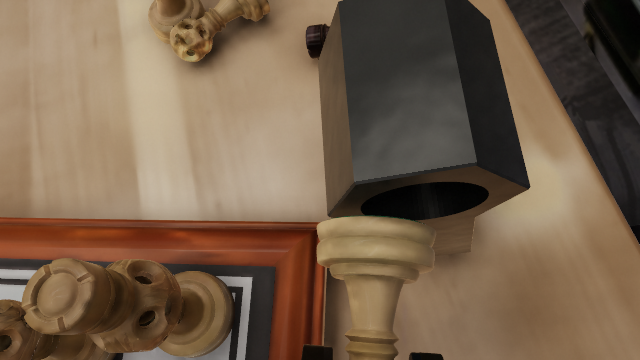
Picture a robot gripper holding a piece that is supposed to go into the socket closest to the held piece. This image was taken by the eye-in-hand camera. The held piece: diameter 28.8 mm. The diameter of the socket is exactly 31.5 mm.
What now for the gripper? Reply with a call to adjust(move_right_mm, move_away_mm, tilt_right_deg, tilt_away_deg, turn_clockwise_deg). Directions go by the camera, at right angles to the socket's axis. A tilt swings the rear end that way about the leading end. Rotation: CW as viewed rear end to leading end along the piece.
adjust(12.3, 3.3, 8, -1, 0)
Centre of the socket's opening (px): [422, 204]
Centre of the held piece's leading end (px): [375, 229]
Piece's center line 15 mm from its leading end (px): [373, 292]
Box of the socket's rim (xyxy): [360, 181, 488, 221]
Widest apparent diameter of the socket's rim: 128 px
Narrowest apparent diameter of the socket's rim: 36 px
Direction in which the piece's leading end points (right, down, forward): [0.07, -0.94, 0.32]
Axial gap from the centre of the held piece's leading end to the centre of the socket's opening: 6.1 mm
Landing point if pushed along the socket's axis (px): [373, 205]
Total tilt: 8 degrees
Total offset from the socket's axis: 12.8 mm
